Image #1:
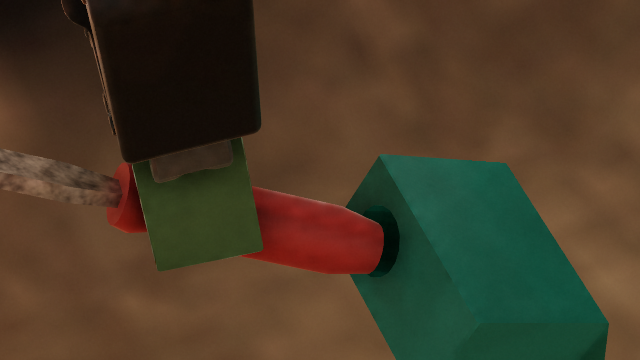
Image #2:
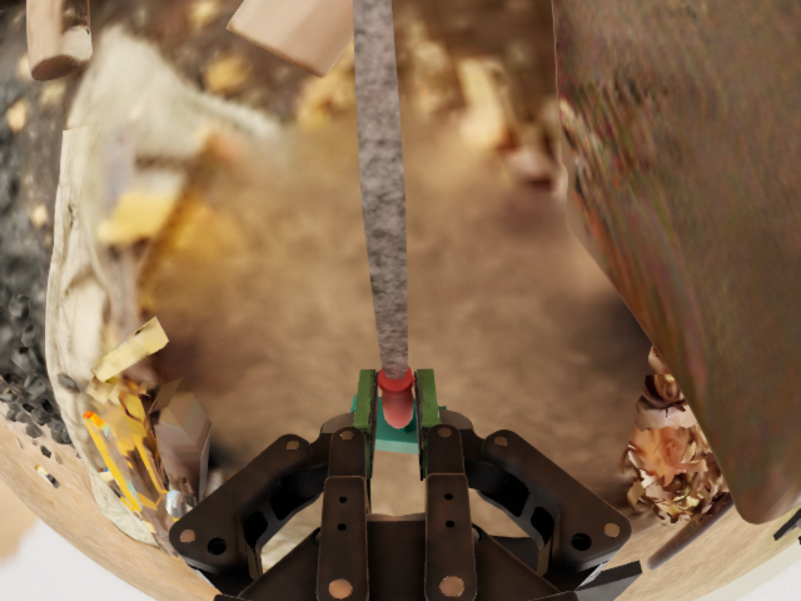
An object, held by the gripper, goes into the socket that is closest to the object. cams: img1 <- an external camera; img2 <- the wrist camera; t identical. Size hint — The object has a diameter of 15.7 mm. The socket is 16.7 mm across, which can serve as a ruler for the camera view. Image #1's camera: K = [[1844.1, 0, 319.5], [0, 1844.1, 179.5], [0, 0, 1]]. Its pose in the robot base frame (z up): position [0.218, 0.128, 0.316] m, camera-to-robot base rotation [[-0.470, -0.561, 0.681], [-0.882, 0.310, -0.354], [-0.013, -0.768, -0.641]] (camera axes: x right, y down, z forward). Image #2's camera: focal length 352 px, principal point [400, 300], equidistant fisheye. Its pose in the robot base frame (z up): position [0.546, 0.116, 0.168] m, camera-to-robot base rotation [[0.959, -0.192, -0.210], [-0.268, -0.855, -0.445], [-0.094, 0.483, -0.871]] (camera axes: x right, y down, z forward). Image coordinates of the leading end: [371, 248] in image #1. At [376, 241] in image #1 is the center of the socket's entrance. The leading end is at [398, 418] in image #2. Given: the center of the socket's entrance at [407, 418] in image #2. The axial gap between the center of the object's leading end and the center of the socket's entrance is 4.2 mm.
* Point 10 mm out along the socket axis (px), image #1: [342, 240]
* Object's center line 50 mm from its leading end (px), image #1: [169, 205]
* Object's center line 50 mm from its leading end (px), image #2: [396, 386]
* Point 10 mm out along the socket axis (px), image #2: [402, 413]
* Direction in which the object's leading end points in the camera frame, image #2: [0.02, 0.59, 0.81]
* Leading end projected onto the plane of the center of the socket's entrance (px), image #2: [401, 420]
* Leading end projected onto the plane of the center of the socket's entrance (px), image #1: [386, 248]
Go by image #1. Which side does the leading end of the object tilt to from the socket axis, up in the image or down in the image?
Down
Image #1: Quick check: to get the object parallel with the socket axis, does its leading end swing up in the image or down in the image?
Up
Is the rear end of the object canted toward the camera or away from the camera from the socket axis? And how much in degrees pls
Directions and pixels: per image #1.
Away, 12°
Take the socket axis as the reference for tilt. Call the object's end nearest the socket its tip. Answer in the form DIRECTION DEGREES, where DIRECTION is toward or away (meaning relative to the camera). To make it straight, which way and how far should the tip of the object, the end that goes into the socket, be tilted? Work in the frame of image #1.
away 12
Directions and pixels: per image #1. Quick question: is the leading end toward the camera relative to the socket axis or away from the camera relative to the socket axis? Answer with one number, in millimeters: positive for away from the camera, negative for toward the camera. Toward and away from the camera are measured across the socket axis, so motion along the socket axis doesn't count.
-3.6
